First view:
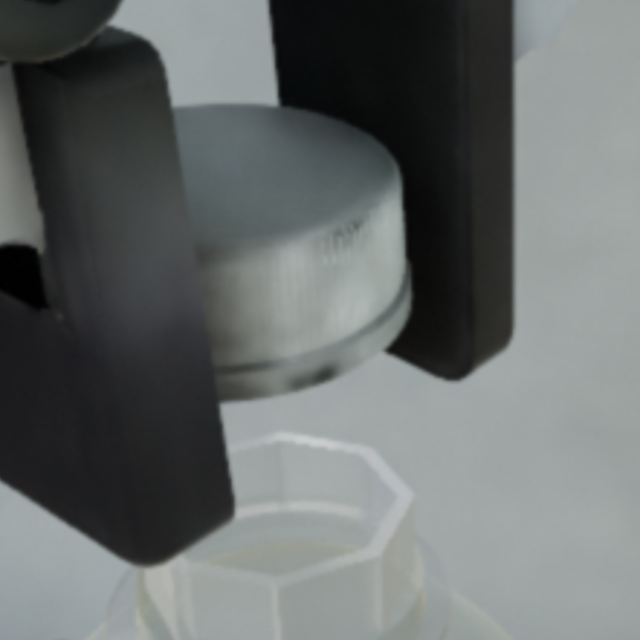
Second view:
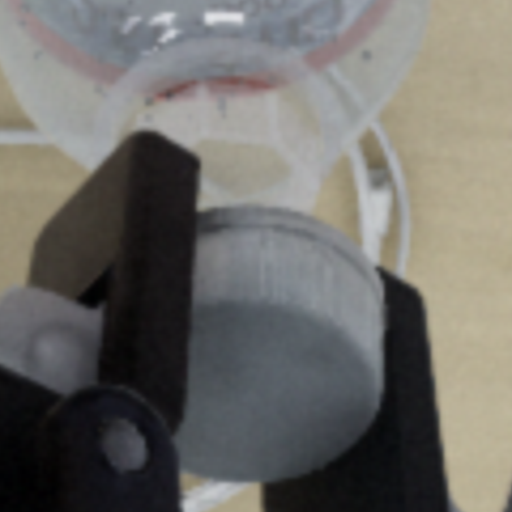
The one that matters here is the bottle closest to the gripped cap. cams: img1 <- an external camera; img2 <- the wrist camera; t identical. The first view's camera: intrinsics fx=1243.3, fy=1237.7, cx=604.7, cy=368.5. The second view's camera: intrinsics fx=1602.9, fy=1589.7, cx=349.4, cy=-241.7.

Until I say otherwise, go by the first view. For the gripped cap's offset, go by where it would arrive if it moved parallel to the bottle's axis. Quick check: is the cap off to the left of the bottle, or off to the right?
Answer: It's off to the left.
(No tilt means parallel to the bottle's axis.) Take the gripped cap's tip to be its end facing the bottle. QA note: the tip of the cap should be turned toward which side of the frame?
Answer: Left
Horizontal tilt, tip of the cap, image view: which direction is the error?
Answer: Right
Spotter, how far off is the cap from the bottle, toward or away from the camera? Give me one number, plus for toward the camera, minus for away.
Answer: -3 mm
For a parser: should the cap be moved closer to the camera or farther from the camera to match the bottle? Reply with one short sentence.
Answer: It should be moved closer to the camera.
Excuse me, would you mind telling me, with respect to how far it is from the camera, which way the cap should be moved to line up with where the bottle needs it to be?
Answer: Nearer the camera
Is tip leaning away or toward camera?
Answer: away
